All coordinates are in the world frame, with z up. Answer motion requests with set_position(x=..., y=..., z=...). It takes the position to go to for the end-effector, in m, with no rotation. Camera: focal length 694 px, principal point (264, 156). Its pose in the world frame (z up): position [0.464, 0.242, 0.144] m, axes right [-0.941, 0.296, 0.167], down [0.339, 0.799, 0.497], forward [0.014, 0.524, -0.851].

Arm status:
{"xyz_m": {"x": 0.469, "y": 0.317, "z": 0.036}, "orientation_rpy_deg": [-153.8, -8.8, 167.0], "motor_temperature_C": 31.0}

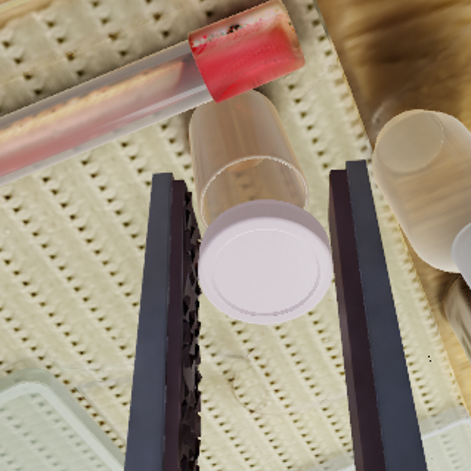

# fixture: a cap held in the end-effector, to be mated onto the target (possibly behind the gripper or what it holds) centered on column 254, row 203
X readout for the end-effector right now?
0.469 m

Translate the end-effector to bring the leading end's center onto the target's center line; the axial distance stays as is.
set_position(x=0.468, y=0.313, z=0.036)

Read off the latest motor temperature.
31.0 C
